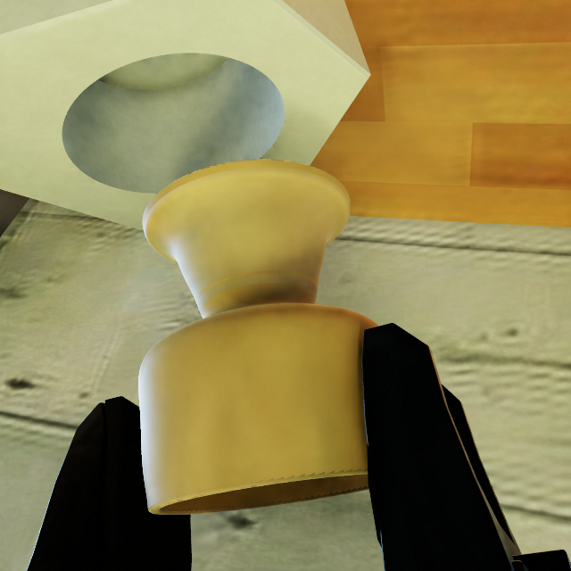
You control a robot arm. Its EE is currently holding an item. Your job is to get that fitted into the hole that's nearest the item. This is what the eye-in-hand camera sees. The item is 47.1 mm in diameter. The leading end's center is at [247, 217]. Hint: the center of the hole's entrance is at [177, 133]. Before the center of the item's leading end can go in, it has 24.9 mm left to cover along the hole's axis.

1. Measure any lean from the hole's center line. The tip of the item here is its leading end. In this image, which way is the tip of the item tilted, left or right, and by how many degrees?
Right, 6 degrees
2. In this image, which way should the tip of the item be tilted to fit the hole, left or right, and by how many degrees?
Left, 6 degrees
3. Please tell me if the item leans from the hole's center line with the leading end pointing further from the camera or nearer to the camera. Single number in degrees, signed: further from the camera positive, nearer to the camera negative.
1
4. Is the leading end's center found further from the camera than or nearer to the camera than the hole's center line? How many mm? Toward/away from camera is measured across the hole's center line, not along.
1.4 mm nearer
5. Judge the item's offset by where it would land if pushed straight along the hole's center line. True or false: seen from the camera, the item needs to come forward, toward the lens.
False
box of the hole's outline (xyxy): [62, 53, 284, 193]
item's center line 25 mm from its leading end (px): [261, 330]
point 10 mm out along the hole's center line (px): [185, 171]
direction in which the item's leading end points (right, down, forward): [-0.13, -0.91, 0.38]
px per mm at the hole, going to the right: 4.5
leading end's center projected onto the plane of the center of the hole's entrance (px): [223, 120]
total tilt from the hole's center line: 6 degrees
